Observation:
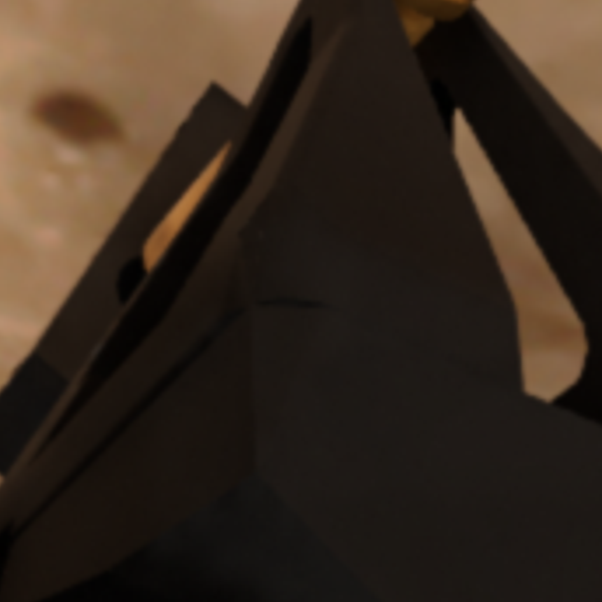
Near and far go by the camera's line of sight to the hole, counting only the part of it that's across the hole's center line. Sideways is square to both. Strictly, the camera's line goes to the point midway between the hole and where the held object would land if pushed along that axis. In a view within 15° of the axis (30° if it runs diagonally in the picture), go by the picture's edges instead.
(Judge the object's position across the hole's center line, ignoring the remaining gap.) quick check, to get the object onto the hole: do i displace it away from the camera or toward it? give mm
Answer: toward the camera, 1.6 mm
